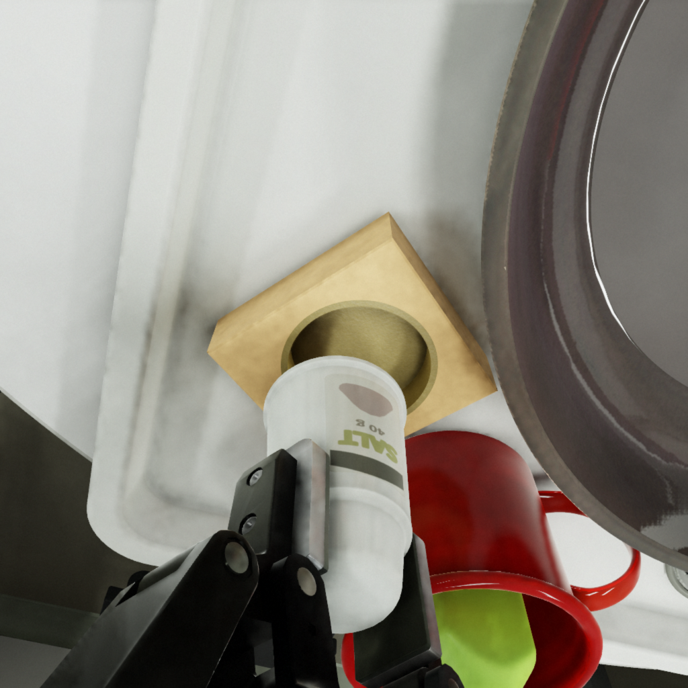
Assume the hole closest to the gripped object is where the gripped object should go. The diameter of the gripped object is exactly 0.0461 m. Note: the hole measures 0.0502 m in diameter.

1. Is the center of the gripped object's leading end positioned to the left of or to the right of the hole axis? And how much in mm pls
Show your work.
Leading end at (335, 413), hole at (359, 368)
Gap along the axis ≈ 21.4 mm
Pushed straight in, it lands at (336, 374)
Its miss has a component of 22.8 px to the left
Scale that way ≈ 2.84 px/mm
Offset = 22.8 / 2.84 = 8.0 mm
Final answer: 8.0 mm left

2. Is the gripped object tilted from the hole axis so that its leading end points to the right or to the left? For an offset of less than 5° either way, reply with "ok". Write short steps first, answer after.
Leading end at (335, 413)
50 mm back along its center line: (339, 537)
If it were straight, that would be at (330, 536)
The difference has a component of 8.6 px to the right
At about 3.89 px/mm, that's 8.6 / 3.89 = 2.2 mm
Its back end leans asin(2.2 / 50) = 3° that way, so its leading end points to the left
Final answer: ok

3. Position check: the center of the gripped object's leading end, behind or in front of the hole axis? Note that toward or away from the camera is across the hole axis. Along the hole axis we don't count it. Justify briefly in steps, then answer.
Leading end at (335, 413), hole at (359, 368)
Gap along the axis ≈ 21.4 mm
Pushed straight in, it lands at (336, 374)
Its miss has a component of 6.0 px away from the viewer
Scale that way ≈ 2.32 px/mm
Offset = 6.0 / 2.32 = 2.6 mm
Final answer: Behind
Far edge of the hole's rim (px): (358, 424)
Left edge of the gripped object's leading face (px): (263, 414)
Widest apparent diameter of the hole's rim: 143 px
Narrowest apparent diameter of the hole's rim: 117 px
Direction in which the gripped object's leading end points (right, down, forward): [-0.03, -0.55, 0.84]
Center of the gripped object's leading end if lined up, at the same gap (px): (359, 407)
